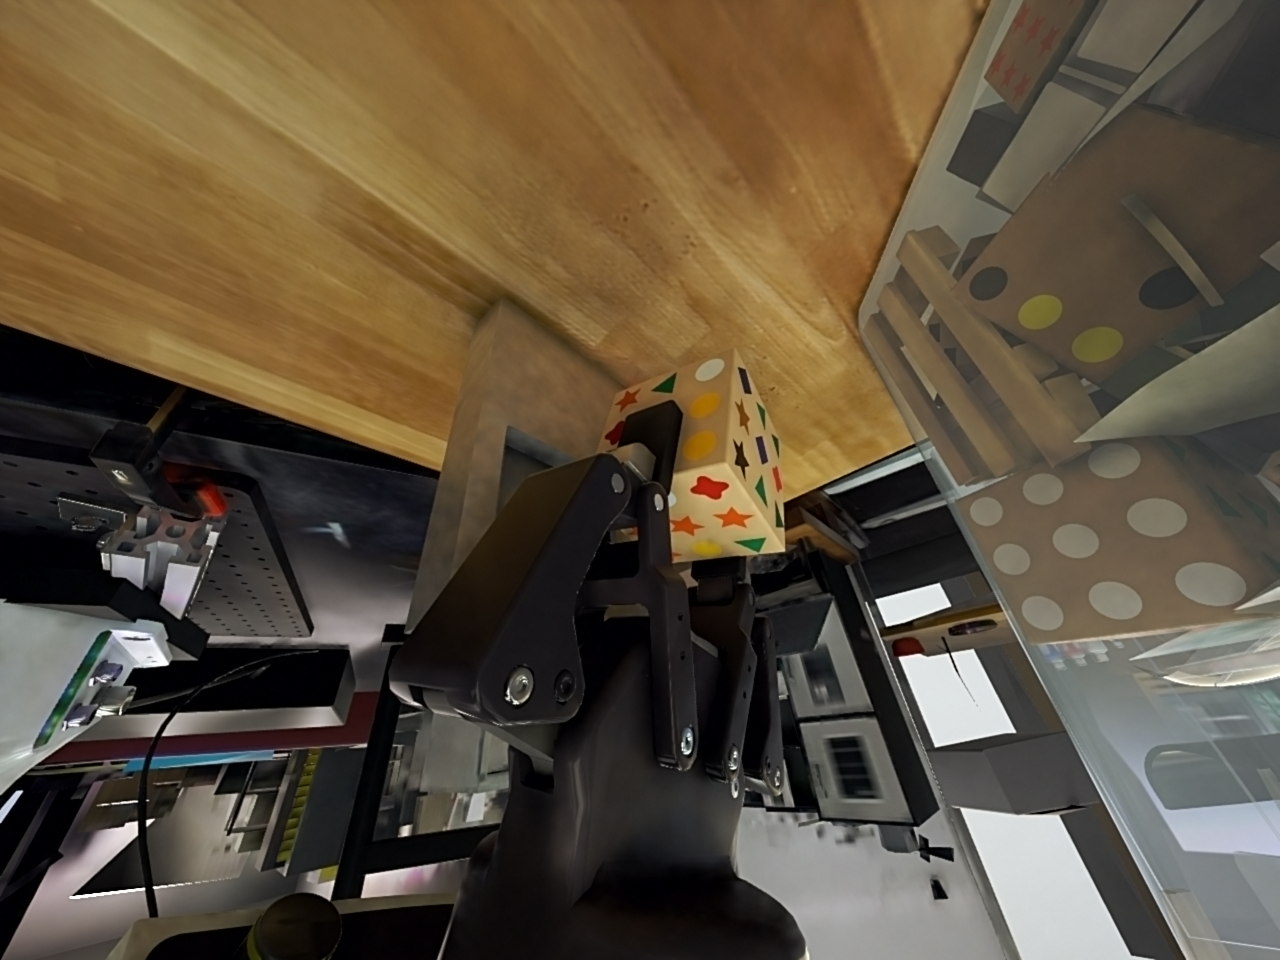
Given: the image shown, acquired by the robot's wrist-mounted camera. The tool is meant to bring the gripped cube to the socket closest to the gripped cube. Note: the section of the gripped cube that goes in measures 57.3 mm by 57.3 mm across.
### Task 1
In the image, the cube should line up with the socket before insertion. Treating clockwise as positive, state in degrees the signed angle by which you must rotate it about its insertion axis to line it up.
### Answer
-12.2°
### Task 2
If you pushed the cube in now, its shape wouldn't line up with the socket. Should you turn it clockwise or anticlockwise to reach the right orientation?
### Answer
Turn it anticlockwise.
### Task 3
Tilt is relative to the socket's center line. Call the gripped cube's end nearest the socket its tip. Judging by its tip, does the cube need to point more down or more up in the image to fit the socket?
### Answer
down
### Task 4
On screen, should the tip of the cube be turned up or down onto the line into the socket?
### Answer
down
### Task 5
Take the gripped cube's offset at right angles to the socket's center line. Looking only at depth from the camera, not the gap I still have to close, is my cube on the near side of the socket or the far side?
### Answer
It's on the far side.
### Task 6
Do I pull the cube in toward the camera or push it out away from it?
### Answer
Pull it in toward the camera, 26.0 mm.
